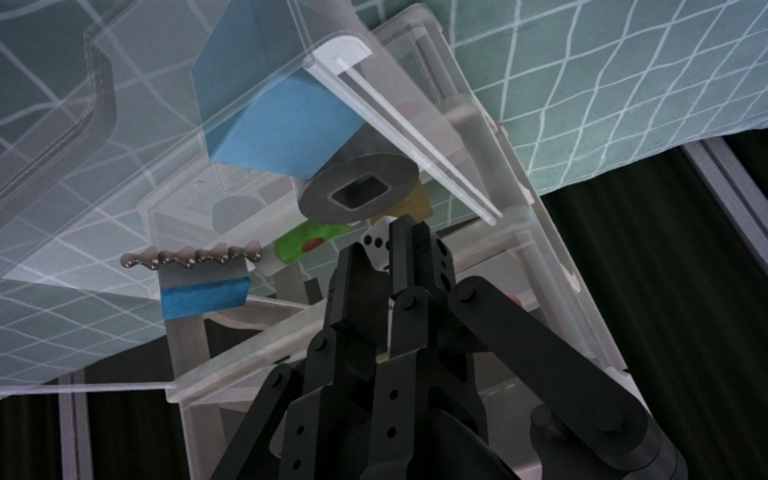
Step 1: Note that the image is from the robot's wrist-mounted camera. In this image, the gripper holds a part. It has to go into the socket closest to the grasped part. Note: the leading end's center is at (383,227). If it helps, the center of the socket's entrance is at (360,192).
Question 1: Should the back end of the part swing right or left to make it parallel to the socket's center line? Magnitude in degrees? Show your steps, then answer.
Leading end at (383,227)
10 mm back along its center line: (394,249)
If it were straight, that would be at (391,250)
The difference has a component of 2.7 px right
At about 2.69 px/mm, that's 2.7 / 2.69 = 1.0 mm
Its back end leans asin(1.0 / 10) = 6° that way, so its leading end points left
Answer: 6° left

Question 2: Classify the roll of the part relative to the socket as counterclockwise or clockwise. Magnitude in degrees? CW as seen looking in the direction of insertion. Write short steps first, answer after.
Across its leading end, its midline runs from (370,238) to (397,215)
Matched to the socket, that would run from (367,238) to (400,216)
So it's rolled about 15° counterclockwise
Answer: 15° counterclockwise

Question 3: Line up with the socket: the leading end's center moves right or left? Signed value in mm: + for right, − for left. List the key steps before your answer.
Leading end at (383,227), socket at (360,192)
Gap along the axis ≈ 17.8 mm
Pushed straight in, it lands at (369,188)
Its miss has a component of 10.0 px right
Scale that way ≈ 2.53 px/mm
Offset = 10.0 / 2.53 = 4.0 mm
Answer: -4.0

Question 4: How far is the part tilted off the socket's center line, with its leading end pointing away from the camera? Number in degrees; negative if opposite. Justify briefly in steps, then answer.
Leading end at (383,227)
10 mm back along its center line: (394,249)
If it were straight, that would be at (391,250)
The difference has a component of 0.3 px towards the camera
At about 1.0 px/mm, that's 0.3 / 1.0 = 0.3 mm
Its back end leans asin(0.3 / 10) = 2° that way, so its leading end points away from the camera
Answer: 2
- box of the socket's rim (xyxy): [328, 172, 390, 210]
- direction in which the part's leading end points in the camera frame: [-0.40, -0.82, 0.42]
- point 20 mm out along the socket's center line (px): (375,236)
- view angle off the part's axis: 64°
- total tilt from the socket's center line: 6°
